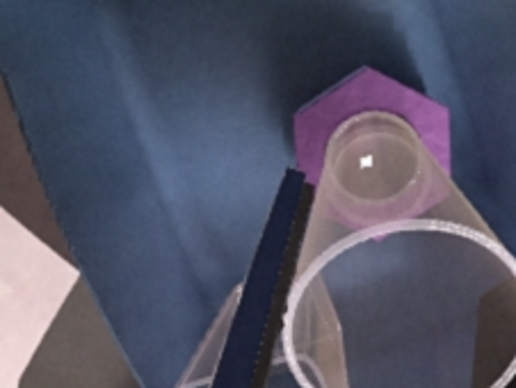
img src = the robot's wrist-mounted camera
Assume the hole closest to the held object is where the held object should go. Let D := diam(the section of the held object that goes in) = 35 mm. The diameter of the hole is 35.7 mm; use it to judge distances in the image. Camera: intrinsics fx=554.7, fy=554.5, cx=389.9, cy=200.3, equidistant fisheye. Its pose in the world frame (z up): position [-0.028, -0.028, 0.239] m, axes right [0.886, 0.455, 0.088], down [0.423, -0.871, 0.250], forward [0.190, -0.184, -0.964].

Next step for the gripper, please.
Swing the held object's tail end 7° toward the top of the picture, pivoting on its leading end. Then push it straight in.
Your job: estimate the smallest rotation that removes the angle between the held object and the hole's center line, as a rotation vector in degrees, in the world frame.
[-6, -3, 0]
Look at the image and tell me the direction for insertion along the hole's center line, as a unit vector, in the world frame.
[0.00, 0.00, -1.00]
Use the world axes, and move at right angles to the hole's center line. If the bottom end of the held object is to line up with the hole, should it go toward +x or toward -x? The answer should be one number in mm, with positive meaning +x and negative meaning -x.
+0.1
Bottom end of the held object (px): (374, 158)
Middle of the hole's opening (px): (373, 156)
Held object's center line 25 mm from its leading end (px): (379, 183)
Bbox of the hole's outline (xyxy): [323, 106, 423, 205]
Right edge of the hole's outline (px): (423, 155)
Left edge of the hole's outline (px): (323, 157)
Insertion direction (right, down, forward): [-0.09, -0.25, 0.96]
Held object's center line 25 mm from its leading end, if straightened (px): (379, 172)
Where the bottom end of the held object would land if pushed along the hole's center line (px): (373, 156)
